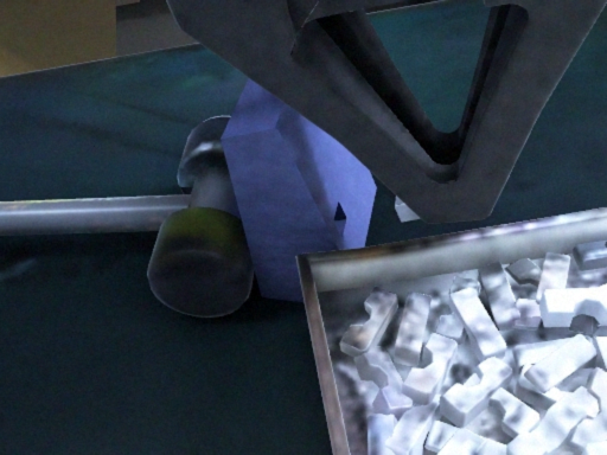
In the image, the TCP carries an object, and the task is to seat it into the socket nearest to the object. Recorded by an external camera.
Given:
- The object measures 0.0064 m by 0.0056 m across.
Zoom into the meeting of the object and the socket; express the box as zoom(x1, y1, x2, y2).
zoom(290, 120, 450, 280)
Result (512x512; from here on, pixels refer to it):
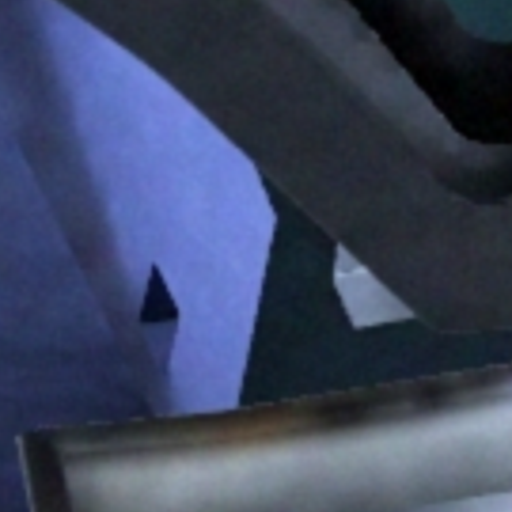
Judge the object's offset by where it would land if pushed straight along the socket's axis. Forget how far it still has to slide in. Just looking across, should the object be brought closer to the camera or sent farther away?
farther away
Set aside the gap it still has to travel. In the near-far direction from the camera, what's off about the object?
It's too near the camera.
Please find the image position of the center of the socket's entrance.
(159, 319)
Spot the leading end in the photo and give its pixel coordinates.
(347, 274)
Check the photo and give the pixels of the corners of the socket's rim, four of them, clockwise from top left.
(154, 259), (180, 315), (165, 380), (137, 324)
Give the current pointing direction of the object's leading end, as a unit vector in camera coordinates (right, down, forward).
[-0.90, 0.17, 0.41]
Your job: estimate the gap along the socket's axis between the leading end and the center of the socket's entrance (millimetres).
17.1 mm
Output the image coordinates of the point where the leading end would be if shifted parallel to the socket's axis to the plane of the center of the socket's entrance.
(129, 302)
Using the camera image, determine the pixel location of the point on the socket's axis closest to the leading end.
(371, 293)
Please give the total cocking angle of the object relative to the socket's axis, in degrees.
4°
